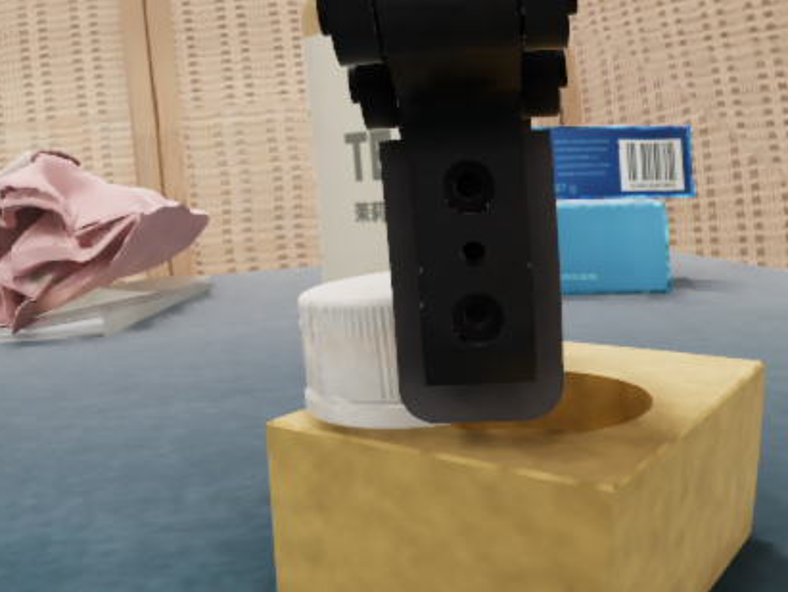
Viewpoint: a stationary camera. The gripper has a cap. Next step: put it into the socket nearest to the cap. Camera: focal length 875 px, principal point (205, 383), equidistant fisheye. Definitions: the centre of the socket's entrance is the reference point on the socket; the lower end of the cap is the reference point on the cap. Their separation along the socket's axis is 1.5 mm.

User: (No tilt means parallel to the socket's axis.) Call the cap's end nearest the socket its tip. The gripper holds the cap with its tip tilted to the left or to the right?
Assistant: The tip is tilted to the right.
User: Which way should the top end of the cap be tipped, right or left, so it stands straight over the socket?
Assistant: It should be tipped right.
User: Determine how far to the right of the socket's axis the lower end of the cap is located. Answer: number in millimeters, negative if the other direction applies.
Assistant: -17.4
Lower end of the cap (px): (423, 394)
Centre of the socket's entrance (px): (528, 398)
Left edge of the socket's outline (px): (404, 400)
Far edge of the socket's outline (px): (521, 369)
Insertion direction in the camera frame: [0.09, 0.97, 0.22]
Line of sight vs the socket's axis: 75 deg
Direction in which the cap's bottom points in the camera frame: [0.15, 0.97, 0.20]
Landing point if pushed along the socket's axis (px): (423, 403)
